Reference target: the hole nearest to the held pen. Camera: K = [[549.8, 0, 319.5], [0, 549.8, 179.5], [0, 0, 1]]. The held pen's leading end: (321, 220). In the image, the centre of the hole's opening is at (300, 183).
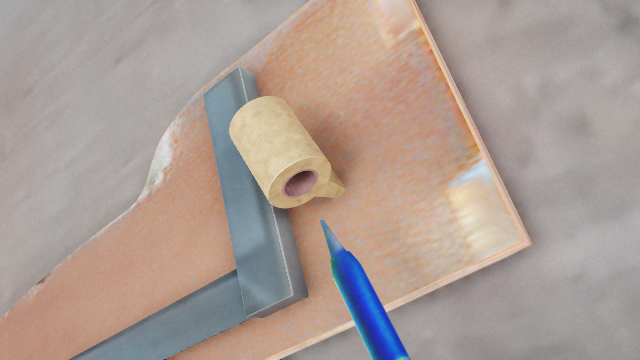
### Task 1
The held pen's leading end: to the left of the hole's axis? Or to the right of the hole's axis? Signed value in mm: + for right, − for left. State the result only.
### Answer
-1.1
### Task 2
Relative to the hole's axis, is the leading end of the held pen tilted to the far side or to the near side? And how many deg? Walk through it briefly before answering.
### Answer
If it were straight, the held pen would be seen about 60° from end-on
It's seen about 57° from end-on
Its back end leans 60 - 57 = 3° to the near side, so its leading end points to the far side
Answer: 3° to the far side
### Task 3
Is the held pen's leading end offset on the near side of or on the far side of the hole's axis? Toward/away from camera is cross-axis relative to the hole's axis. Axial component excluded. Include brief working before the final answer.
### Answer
Leading end at (321, 220), hole at (300, 183)
Gap along the axis ≈ 26.2 mm
Pushed straight in, it lands at (291, 175)
Its miss has a component of 11.6 px to the near side
Scale that way ≈ 1.34 px/mm
Offset = 11.6 / 1.34 = 8.7 mm
Answer: near side
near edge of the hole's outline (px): (294, 174)
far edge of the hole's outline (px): (305, 191)
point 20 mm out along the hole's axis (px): (322, 217)
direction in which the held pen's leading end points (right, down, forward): [-0.37, -0.71, 0.60]
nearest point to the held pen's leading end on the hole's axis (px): (329, 228)
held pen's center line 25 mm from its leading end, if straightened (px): (354, 270)
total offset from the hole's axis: 8.7 mm
